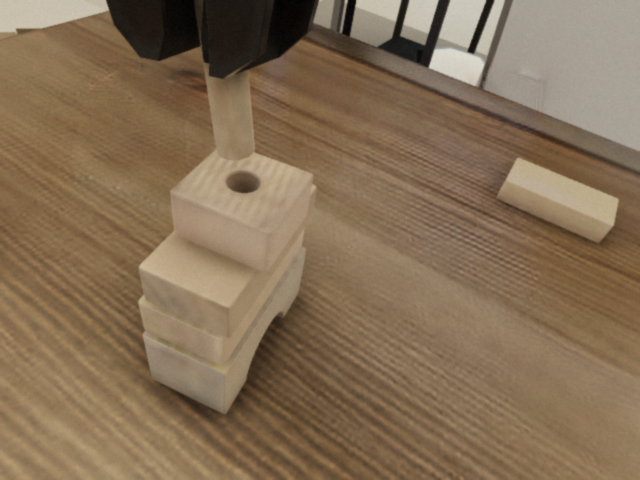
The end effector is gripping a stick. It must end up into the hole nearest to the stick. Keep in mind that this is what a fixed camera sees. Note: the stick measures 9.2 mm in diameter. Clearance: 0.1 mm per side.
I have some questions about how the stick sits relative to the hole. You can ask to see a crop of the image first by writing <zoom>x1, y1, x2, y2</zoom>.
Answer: <zoom>90, 40, 310, 260</zoom>
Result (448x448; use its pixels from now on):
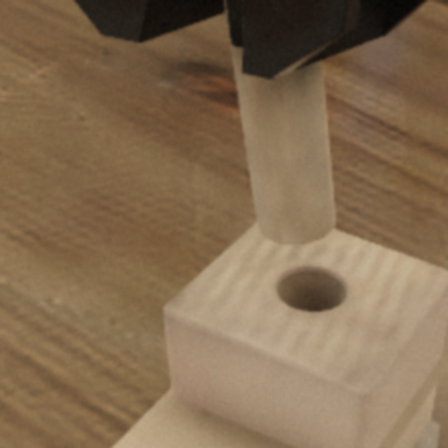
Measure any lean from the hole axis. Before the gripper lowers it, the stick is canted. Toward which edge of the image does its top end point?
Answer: Left
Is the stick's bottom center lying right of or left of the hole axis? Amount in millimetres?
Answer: Left, 2 mm
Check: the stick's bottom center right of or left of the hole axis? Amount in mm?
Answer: Left, 2 mm
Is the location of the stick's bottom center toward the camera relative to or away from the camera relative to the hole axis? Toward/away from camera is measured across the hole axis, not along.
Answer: Toward
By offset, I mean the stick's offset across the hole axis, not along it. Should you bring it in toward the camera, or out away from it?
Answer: Out away from it
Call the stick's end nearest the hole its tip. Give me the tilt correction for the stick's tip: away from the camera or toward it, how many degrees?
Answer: Away from the camera, 3°
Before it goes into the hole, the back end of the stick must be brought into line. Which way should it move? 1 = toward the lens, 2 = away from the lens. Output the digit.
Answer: 1
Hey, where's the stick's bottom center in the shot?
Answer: (297, 225)
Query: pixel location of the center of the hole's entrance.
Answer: (312, 286)
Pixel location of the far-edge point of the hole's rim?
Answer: (312, 265)
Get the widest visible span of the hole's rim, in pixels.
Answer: 70 px
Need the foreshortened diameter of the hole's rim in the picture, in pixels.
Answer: 43 px
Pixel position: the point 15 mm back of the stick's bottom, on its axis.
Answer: (283, 105)
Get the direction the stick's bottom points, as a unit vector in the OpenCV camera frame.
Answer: [-0.02, 0.73, 0.68]
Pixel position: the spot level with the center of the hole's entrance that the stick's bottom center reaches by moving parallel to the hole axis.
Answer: (295, 326)
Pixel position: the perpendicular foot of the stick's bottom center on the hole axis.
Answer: (315, 186)
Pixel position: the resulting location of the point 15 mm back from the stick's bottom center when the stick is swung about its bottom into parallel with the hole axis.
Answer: (299, 109)
